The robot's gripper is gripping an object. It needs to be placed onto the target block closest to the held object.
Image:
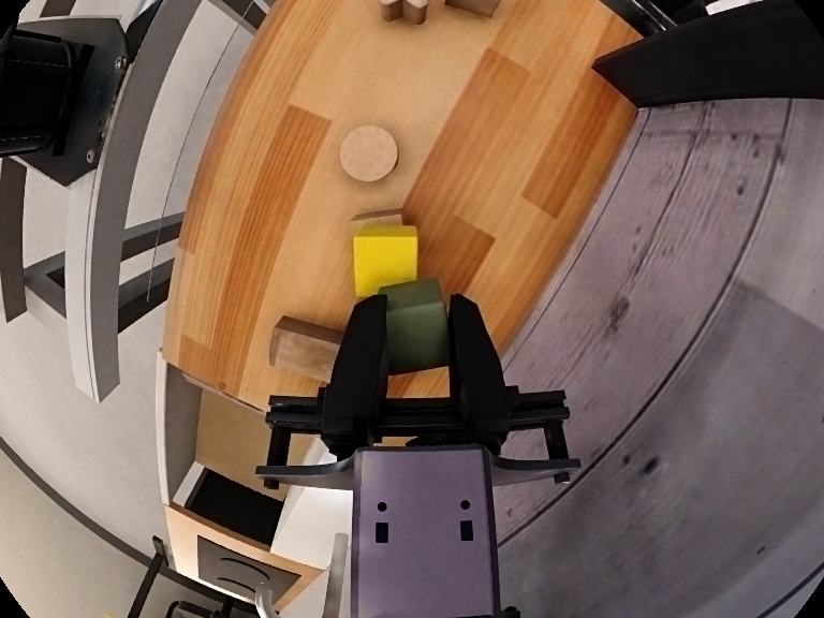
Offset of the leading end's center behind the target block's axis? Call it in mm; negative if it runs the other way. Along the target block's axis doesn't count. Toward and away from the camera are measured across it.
17.3

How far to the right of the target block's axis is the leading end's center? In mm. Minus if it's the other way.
13.6

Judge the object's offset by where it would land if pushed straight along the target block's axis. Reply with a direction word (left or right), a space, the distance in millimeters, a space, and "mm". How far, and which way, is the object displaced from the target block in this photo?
right 13.6 mm

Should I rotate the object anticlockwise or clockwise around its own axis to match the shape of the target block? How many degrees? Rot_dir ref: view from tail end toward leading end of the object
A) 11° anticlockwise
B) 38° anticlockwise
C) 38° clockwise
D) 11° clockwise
D

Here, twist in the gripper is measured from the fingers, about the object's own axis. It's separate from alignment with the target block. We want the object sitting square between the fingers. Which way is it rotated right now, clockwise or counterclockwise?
Right now it's rotated counterclockwise, by 10°.

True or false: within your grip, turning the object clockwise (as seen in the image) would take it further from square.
False

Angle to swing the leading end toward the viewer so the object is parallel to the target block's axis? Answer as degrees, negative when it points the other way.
-2
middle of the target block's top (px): x=385, y=268
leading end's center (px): x=414, y=310
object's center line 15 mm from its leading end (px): x=414, y=326
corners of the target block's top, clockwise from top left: x=352, y=236, x=418, y=236, x=417, y=298, x=355, y=298
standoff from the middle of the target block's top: 3.6 mm
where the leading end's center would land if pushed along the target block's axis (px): x=413, y=307
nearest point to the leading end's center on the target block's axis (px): x=385, y=270
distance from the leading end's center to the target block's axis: 22.0 mm
